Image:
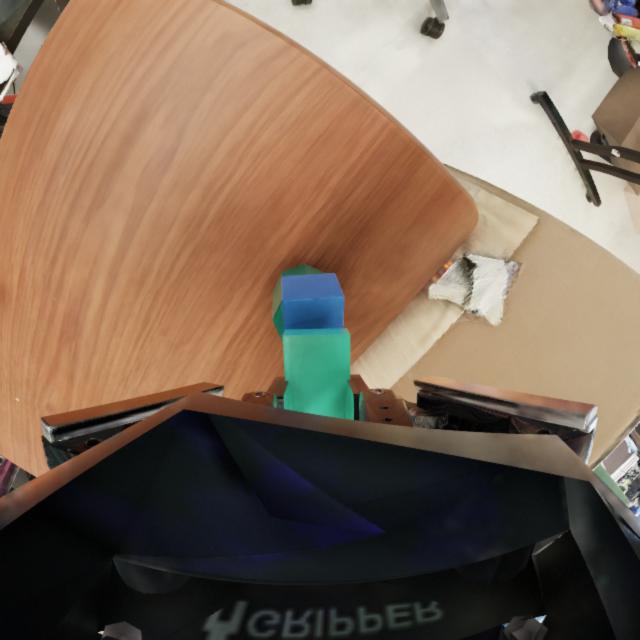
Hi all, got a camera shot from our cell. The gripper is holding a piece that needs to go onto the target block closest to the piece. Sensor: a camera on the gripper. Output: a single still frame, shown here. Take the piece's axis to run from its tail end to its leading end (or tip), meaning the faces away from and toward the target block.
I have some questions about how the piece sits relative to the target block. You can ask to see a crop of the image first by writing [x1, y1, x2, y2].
[200, 260, 430, 490]
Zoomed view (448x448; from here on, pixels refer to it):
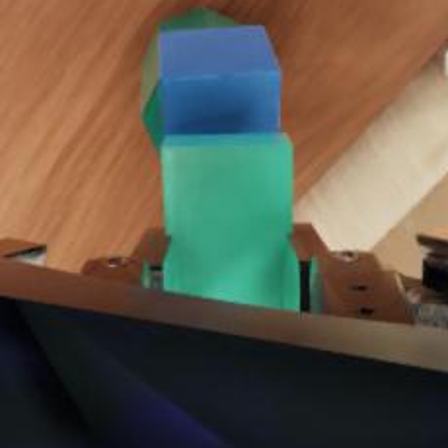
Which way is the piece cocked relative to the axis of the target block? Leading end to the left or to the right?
right
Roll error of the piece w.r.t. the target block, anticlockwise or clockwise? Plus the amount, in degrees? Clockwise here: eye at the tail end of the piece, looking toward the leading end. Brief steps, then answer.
Across its leading end, its midline runs from (172, 256) to (286, 254)
Matched to the target block, that would run from (172, 257) to (286, 253)
So it's rolled about 0°
Answer: 0 deg
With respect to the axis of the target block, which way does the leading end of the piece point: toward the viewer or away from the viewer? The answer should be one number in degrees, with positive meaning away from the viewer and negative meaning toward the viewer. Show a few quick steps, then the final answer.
Leading end at (229, 255)
10 mm back along its center line: (229, 270)
If it were straight, that would be at (234, 284)
The difference has a component of 11.8 px toward the viewer
At about 3.03 px/mm, that's 11.8 / 3.03 = 3.9 mm
Its tail end leans asin(3.9 / 10) = 23° that way, so its leading end points away from the viewer
Answer: 23
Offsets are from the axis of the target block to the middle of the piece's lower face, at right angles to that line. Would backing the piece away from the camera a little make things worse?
Yes
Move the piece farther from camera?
No
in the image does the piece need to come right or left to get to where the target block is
right
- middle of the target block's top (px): (222, 178)
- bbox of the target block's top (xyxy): [158, 70, 283, 267]
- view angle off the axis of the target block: 36 deg
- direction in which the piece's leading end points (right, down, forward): [-0.01, -0.14, 0.99]
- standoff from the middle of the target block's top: 17.9 mm
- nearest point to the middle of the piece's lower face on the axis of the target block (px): (231, 222)
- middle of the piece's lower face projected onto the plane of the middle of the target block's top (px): (221, 210)
